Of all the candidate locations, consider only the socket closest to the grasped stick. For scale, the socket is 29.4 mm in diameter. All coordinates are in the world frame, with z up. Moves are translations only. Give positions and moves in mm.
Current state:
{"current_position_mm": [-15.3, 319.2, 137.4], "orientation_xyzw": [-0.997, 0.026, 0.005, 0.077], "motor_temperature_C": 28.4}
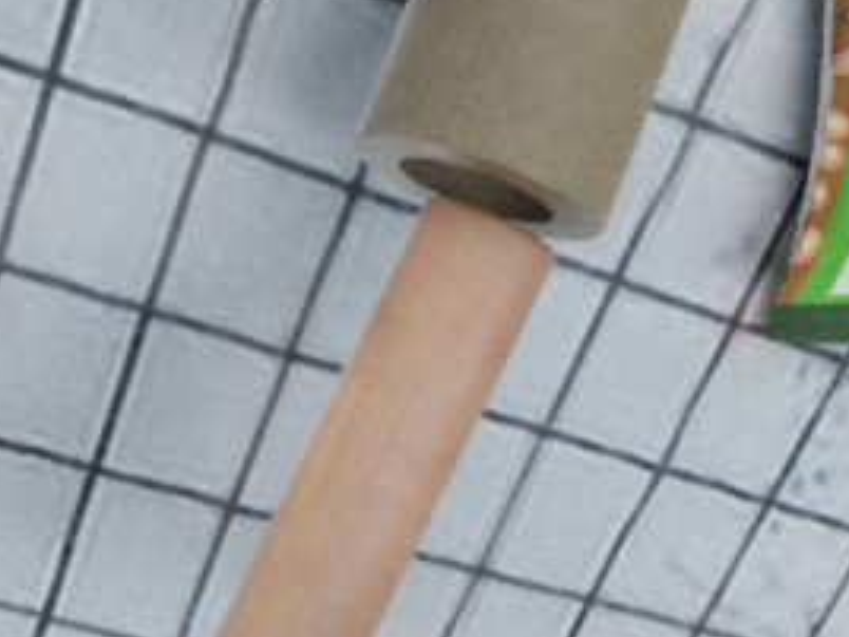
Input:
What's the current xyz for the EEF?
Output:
[-15.3, 319.2, 137.4]

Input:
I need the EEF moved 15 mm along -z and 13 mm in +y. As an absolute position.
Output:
[-15.3, 332.2, 122.4]
